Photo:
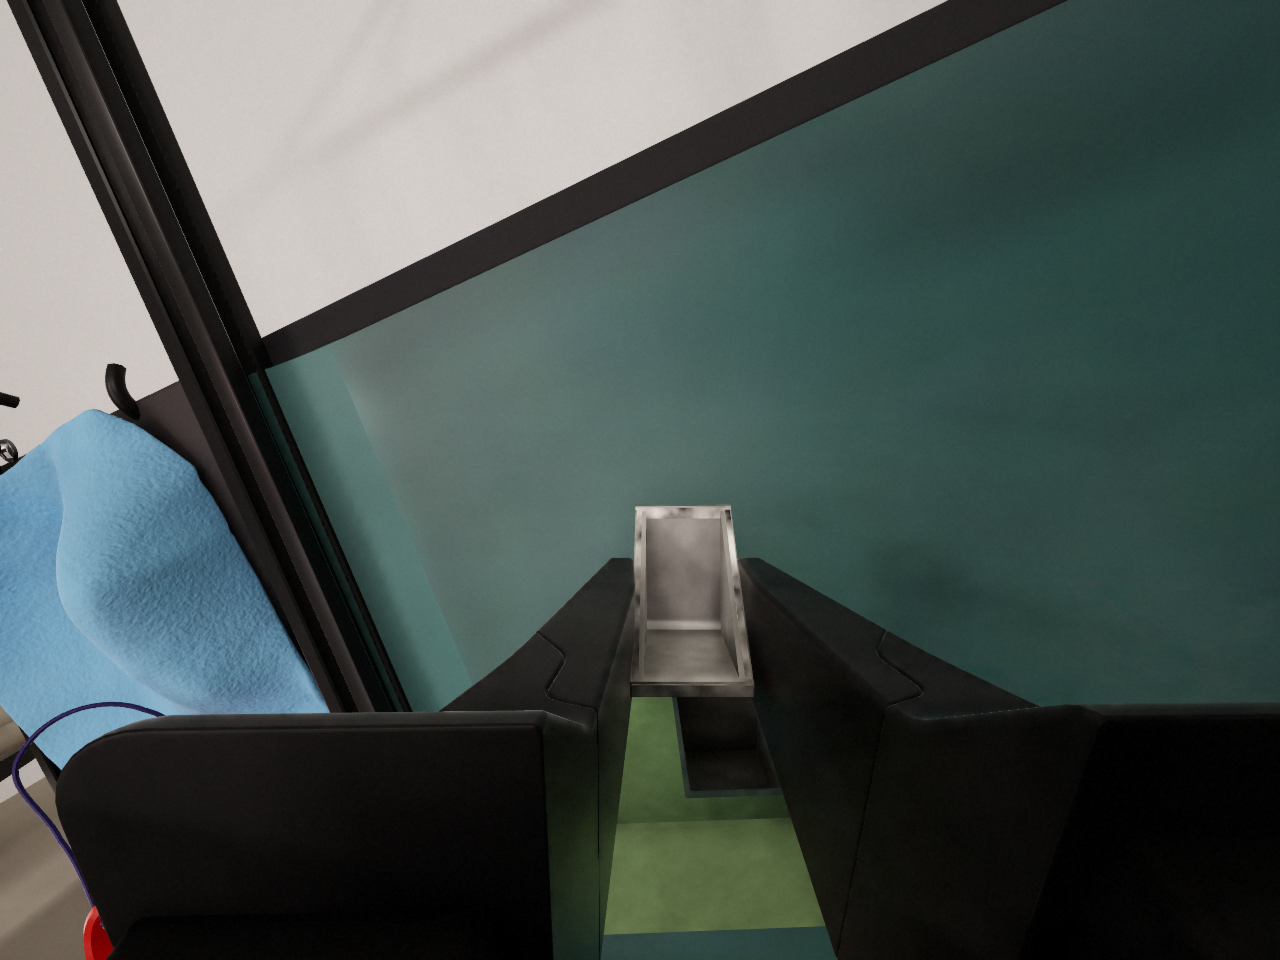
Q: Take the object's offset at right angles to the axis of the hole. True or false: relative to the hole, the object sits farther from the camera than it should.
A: False

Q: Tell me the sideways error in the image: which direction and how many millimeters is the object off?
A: Left, 7.9 mm

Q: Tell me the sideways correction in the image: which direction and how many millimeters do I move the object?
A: Right, 7.9 mm

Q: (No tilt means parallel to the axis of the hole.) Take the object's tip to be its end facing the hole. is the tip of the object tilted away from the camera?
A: no

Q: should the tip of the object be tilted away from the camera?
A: yes

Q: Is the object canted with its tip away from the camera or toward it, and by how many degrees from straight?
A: Tip toward the camera, 12°
